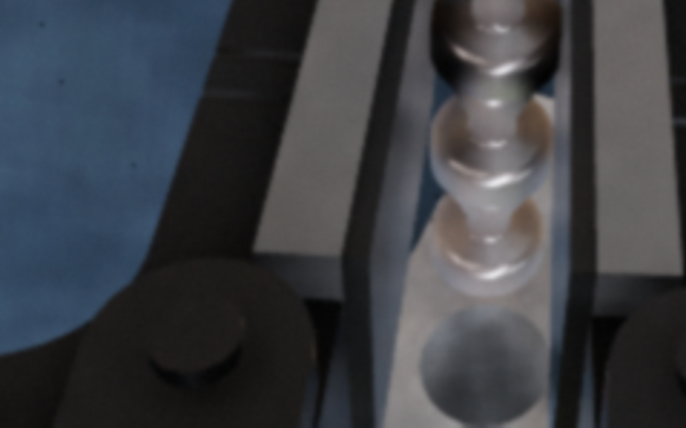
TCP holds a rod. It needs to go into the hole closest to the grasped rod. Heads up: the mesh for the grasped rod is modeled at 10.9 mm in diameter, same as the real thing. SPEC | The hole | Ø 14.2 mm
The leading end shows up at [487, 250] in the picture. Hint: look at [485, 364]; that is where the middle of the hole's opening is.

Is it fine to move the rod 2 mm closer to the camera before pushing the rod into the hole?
Yes. It's already straight, so go ahead.

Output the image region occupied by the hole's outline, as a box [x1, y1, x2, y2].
[419, 305, 551, 426]

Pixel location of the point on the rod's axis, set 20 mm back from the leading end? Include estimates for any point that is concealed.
[492, 132]

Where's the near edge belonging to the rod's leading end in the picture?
[485, 300]

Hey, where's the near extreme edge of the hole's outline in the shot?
[484, 426]

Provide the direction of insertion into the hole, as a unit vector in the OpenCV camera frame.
[-0.08, 0.67, 0.74]

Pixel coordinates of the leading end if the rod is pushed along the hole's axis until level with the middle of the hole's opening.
[484, 350]
